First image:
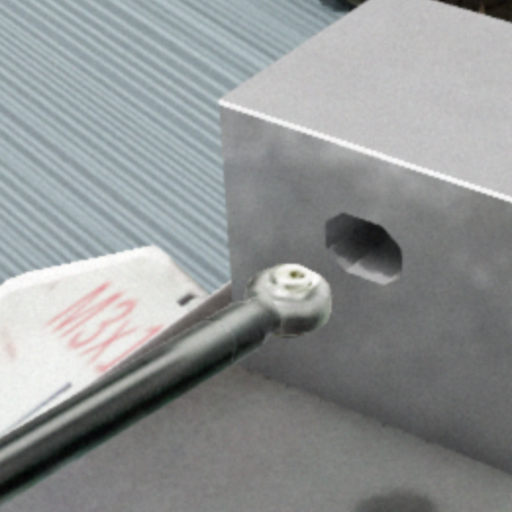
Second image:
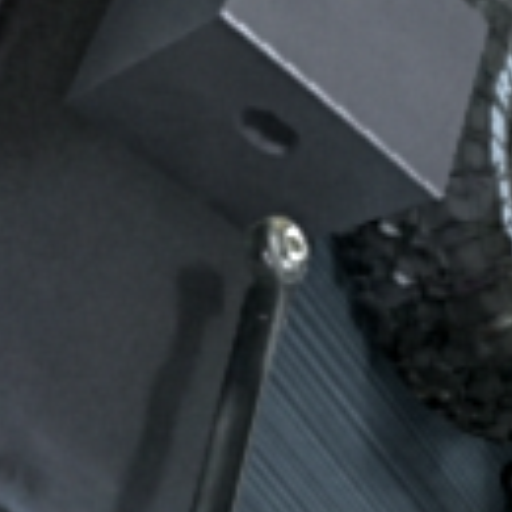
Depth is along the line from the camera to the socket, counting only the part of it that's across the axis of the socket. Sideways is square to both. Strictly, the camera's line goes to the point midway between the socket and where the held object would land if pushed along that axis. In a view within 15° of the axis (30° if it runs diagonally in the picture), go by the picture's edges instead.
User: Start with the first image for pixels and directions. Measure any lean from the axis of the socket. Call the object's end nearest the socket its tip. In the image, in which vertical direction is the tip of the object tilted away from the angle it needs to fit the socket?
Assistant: Down

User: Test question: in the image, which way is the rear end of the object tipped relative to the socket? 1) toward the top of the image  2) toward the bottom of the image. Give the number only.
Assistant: 1

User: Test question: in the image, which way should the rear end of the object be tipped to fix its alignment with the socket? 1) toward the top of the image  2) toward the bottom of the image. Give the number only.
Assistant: 2

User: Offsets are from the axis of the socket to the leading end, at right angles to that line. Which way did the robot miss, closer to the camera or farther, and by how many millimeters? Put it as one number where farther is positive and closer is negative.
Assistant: -6.9 mm

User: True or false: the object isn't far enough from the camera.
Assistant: True

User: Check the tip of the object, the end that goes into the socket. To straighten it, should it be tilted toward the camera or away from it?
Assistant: Toward the camera

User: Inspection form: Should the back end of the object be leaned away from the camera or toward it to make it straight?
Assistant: The back end should be leaned 6.1° away from the camera.
